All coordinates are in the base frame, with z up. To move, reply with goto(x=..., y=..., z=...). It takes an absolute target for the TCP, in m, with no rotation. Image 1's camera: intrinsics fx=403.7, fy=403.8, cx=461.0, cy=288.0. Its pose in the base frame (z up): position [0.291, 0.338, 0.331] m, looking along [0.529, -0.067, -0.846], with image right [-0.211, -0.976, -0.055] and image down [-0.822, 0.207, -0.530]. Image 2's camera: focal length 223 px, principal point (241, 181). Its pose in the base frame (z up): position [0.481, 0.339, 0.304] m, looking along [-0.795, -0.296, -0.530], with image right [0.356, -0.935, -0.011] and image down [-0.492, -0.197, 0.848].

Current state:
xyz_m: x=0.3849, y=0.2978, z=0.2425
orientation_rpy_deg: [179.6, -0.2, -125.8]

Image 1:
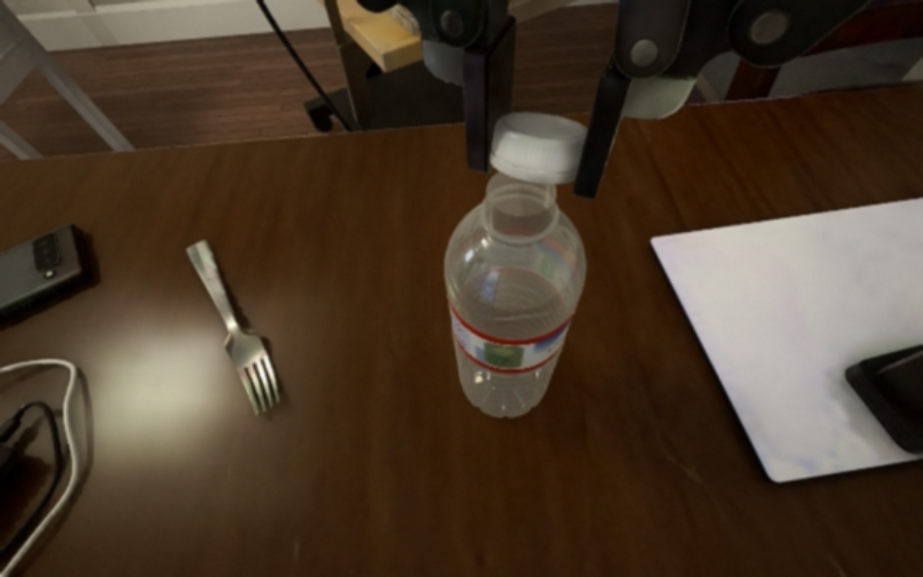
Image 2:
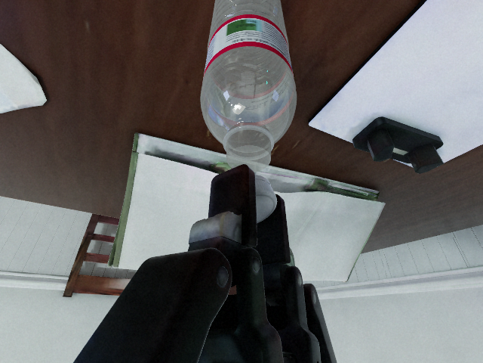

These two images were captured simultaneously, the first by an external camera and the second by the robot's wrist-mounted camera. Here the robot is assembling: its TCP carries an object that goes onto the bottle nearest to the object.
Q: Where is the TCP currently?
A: x=0.3849, y=0.2978, z=0.2425
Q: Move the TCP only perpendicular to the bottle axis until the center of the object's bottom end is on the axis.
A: goto(x=0.3925, y=0.2989, z=0.2425)
